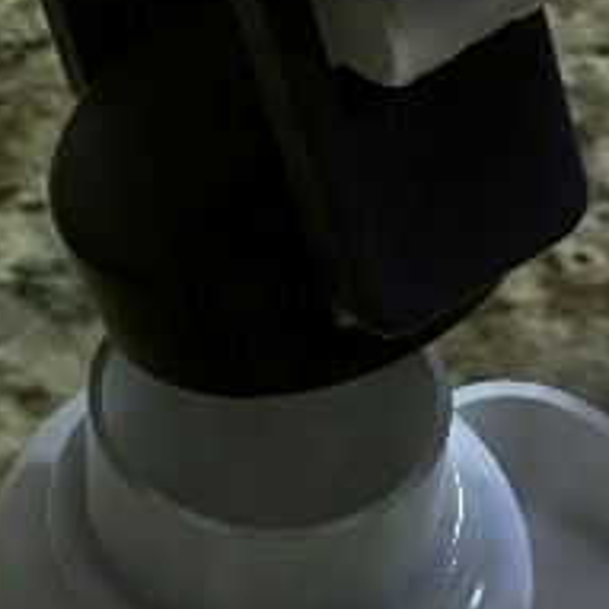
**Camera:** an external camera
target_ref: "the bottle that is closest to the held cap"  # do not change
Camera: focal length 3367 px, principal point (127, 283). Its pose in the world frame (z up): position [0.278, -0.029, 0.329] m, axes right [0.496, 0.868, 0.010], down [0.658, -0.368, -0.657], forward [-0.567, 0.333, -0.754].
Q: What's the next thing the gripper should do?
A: Tilt the held cap's tail end 21° right and 7° toward the camera, pivoting on its lower end. Shift the held cap 3.3 mm left and 8.2 mm toward the camera. Then push it straight on.

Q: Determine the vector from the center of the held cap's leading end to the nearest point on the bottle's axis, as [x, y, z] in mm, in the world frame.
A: [4.9, -7.4, 0.0]

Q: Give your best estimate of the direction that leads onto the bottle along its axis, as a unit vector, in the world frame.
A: [0.00, 0.00, -1.00]

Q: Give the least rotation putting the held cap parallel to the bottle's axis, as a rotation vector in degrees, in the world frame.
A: [-14, 17, 0]

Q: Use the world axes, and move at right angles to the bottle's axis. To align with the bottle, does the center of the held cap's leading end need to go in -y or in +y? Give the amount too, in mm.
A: 7.4 mm -y
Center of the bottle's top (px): (268, 394)
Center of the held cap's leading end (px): (319, 235)
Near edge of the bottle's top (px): (257, 541)
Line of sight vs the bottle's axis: 39°
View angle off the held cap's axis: 52°
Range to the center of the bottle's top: 29.2 cm
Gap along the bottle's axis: 11.9 mm
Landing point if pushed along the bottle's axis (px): (312, 325)
